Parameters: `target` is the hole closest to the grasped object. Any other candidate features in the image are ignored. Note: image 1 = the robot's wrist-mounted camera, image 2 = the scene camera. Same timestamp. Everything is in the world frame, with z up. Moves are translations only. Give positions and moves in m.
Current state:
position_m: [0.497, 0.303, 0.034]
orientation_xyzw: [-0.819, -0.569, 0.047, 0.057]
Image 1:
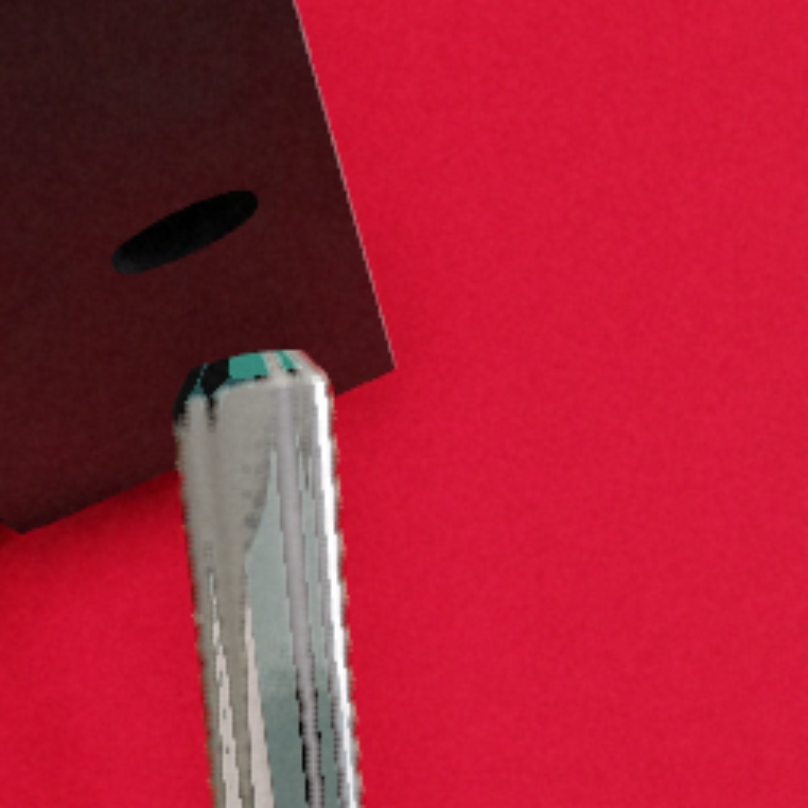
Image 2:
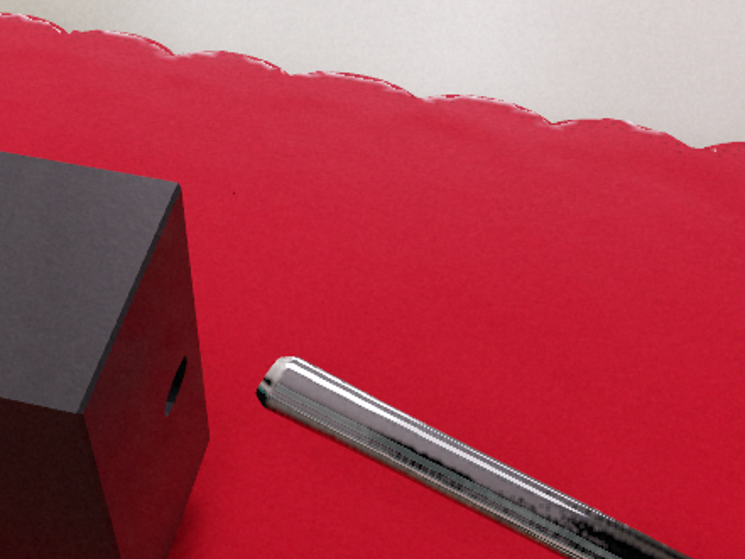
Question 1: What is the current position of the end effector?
[0.497, 0.303, 0.034]
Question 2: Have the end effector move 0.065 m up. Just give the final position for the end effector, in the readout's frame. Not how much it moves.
[0.497, 0.303, 0.099]
